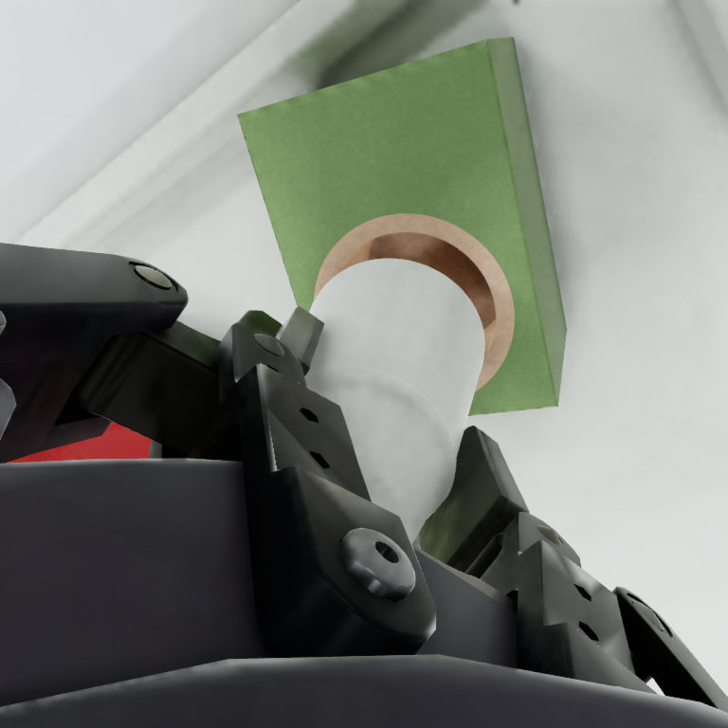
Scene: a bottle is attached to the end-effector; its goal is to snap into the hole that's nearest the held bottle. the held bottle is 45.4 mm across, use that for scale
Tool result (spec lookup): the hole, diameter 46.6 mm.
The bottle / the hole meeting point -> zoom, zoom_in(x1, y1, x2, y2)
zoom_in(260, 140, 660, 540)
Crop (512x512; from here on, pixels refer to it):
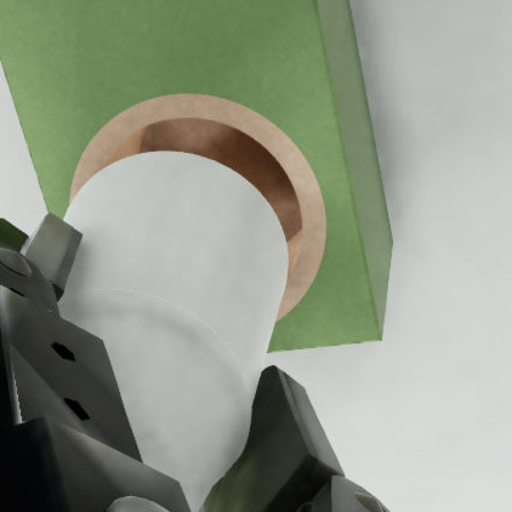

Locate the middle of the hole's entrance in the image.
(192, 224)

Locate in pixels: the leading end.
(172, 257)

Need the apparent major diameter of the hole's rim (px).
217 px

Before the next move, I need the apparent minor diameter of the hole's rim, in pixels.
198 px

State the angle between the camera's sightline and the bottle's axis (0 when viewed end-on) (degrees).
30°

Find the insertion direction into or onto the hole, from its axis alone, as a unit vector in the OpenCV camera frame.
[0.29, -0.41, 0.87]

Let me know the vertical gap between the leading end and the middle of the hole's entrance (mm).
18 mm

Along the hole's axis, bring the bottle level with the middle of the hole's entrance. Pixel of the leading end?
(193, 226)

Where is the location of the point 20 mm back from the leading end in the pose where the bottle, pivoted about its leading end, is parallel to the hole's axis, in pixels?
(144, 299)

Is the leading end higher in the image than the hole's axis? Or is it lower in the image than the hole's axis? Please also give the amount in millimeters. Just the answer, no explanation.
0 mm

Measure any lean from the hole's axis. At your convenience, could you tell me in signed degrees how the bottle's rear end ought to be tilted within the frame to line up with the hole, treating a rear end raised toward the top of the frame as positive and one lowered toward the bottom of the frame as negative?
+5°

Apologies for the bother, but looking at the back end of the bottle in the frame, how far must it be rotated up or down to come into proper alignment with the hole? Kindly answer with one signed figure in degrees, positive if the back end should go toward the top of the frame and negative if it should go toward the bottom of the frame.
+5°

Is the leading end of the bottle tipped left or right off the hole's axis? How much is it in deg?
left, 5°

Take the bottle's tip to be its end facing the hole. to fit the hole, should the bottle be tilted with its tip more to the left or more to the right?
right
